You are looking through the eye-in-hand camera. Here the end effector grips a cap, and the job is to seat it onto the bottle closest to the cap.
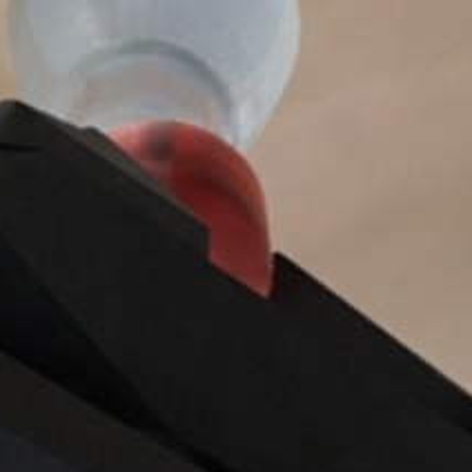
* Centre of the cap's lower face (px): [160, 220]
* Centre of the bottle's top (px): [139, 171]
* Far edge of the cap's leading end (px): [154, 311]
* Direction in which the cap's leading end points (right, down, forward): [0.02, -0.54, 0.84]
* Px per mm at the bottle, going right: 6.5
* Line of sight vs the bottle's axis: 27.3°
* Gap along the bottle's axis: 8.8 mm
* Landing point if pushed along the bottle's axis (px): [161, 192]
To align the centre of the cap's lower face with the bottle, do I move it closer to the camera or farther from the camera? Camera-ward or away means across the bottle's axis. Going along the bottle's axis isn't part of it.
Closer
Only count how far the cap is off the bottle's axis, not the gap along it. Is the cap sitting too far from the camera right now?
Yes
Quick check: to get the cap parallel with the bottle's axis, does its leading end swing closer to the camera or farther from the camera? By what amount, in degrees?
Closer, 0.5°
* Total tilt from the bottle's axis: 0.5°
